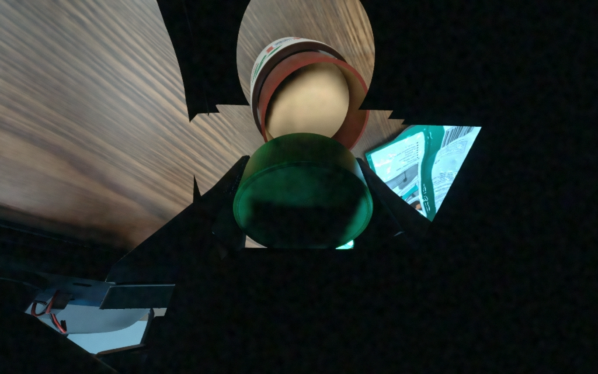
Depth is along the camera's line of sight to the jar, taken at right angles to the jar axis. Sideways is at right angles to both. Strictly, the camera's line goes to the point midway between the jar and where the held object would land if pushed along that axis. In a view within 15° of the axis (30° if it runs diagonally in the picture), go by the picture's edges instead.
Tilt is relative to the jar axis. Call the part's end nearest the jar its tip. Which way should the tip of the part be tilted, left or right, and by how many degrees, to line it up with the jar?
Left, 11.0 degrees
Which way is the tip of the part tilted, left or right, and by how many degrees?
Right, 11.0 degrees
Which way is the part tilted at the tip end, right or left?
Right
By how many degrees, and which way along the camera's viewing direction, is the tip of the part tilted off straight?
6.6° away from the camera
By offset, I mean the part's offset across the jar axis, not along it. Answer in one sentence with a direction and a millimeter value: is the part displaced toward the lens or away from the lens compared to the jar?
It is displaced 24.6 mm away from the lens.
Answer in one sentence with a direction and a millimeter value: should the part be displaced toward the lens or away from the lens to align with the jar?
It should be displaced 24.6 mm toward the lens.
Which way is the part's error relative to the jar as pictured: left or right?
Left
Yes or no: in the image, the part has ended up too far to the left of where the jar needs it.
Yes
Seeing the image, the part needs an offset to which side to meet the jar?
The right
